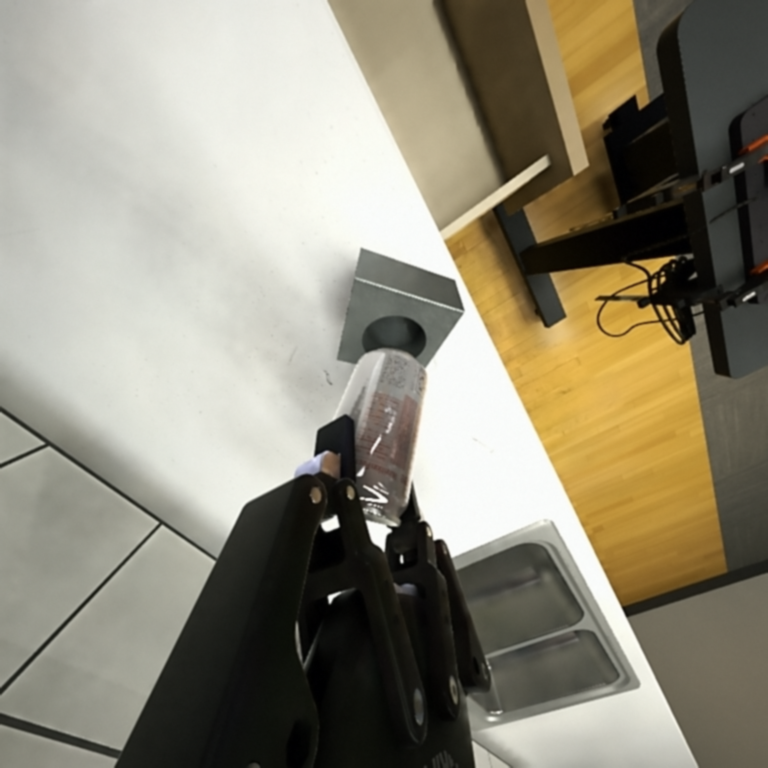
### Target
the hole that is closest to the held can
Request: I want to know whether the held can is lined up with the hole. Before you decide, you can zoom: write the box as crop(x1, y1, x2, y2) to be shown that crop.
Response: crop(190, 270, 490, 570)
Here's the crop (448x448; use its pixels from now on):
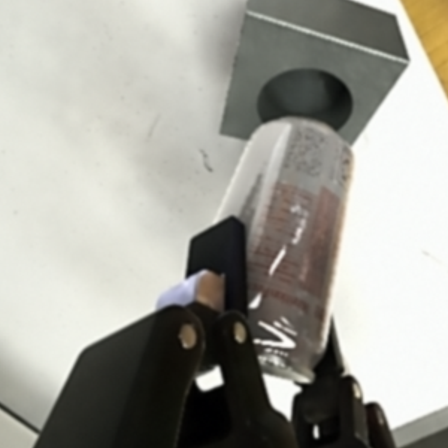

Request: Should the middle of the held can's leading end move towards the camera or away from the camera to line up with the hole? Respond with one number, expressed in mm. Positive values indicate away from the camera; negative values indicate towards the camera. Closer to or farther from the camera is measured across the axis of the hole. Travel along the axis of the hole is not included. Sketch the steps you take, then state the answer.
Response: Leading end at (305, 147), hole at (304, 108)
Gap along the axis ≈ 35.7 mm
Pushed straight in, it lands at (304, 102)
Its miss has a component of 5.8 px towards the camera
Scale that way ≈ 1.25 px/mm
Offset = 5.8 / 1.25 = 4.6 mm
=> 4.6
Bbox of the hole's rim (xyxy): [256, 68, 352, 141]
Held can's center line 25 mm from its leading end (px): (293, 185)
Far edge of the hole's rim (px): (304, 141)
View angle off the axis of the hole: 42°
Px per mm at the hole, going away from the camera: 1.2
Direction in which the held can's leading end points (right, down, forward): [0.25, -0.79, 0.57]
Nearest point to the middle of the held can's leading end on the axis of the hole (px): (304, 152)
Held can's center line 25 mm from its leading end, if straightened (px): (305, 185)
